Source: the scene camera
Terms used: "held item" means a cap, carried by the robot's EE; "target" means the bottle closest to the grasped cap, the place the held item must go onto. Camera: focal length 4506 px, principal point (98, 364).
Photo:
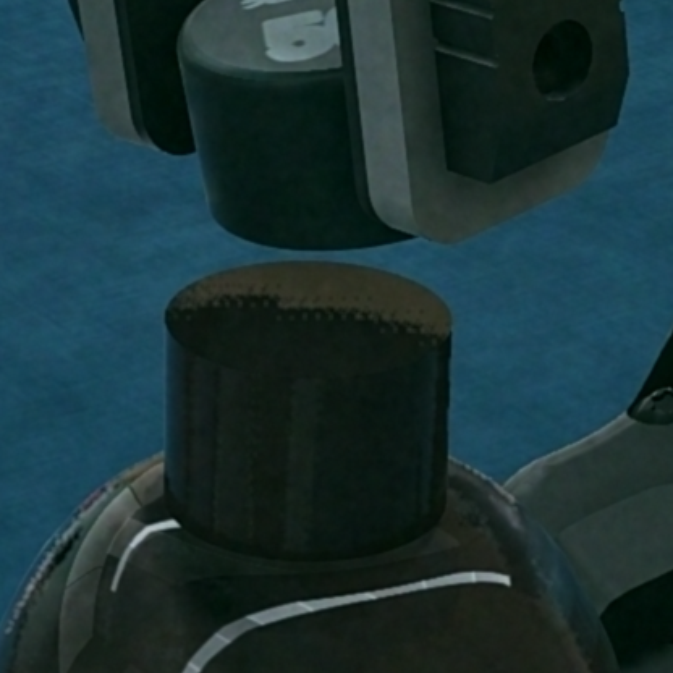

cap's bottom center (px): (371, 176)
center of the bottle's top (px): (308, 316)
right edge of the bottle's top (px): (453, 318)
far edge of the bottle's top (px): (309, 257)
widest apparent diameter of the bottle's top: 288 px
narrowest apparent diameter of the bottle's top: 120 px
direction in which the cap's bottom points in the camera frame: [0.19, 0.88, 0.44]
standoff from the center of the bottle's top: 9.1 mm
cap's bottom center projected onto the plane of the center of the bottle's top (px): (369, 274)

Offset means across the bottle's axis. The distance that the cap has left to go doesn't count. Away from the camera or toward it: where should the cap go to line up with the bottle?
Toward it

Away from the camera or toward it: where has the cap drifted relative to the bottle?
Away from it

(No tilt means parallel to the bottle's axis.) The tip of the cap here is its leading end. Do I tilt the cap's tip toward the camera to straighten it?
Yes.

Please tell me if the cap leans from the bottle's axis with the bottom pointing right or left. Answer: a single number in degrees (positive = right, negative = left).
+10

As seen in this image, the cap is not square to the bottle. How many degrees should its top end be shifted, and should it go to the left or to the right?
10 degrees, to the right
